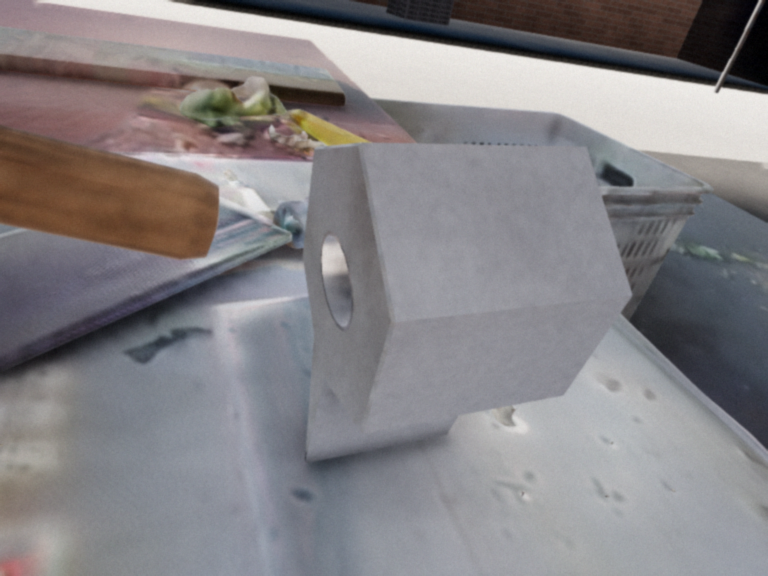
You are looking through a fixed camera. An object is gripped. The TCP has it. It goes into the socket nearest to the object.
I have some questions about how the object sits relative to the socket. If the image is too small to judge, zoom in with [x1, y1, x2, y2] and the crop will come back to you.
[0, 0, 460, 460]
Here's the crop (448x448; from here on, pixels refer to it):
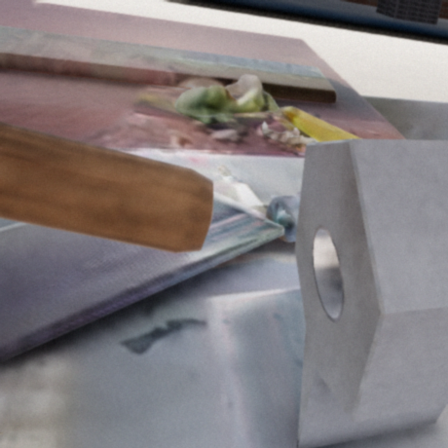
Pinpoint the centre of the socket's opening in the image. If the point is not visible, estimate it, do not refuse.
(326, 272)
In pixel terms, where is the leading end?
(211, 216)
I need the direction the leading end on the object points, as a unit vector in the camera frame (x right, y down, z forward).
[0.89, 0.18, 0.41]
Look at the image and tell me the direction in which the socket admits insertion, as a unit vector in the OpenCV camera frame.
[0.93, -0.08, 0.35]
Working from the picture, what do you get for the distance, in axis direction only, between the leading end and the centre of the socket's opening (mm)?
24 mm
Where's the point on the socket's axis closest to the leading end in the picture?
(216, 281)
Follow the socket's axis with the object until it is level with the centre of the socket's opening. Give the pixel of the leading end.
(323, 212)
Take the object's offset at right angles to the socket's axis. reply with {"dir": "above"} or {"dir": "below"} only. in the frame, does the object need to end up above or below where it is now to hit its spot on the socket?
{"dir": "below"}
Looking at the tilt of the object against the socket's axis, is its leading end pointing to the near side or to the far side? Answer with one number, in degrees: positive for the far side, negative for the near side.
3
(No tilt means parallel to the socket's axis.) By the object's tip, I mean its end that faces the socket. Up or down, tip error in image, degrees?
Down 15°
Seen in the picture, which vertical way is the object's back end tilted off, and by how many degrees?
Up, 15°
